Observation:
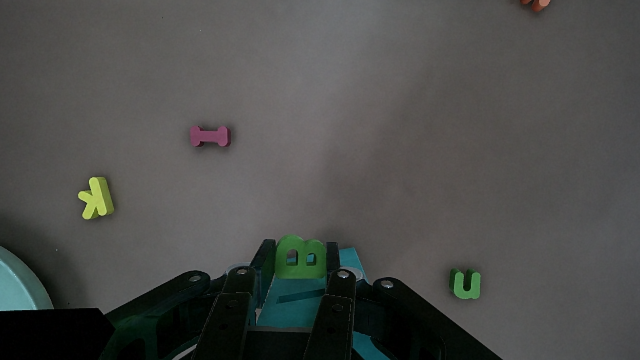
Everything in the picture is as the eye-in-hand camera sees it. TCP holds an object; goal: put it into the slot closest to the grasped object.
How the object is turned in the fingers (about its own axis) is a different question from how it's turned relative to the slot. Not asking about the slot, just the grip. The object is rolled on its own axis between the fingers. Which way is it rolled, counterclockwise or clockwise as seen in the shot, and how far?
Counterclockwise, 13°
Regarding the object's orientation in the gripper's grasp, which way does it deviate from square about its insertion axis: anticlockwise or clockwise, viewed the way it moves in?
Anticlockwise
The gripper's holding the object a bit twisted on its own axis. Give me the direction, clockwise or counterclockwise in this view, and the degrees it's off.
Counterclockwise, 13°
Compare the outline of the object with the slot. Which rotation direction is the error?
Counterclockwise
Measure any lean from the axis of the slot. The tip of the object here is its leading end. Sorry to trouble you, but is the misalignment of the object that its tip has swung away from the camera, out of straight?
No
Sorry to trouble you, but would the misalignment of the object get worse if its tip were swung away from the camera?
No
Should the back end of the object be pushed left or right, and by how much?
Left, 15°
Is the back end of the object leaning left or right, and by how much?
Right, 15°
